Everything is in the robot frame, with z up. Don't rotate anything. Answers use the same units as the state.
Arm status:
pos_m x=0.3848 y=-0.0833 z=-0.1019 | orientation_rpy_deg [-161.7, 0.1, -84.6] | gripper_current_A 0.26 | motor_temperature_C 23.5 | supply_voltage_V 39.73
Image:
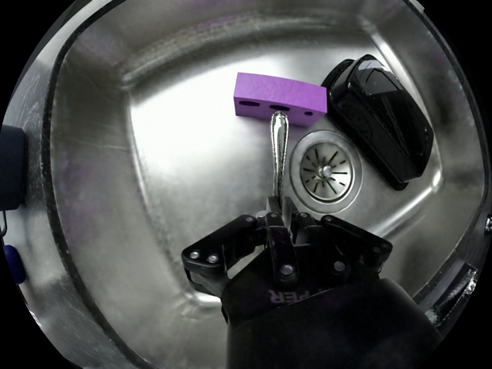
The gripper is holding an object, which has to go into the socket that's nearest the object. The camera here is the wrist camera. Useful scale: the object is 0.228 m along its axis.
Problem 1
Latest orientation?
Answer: [-161.7, 0.1, -84.6]
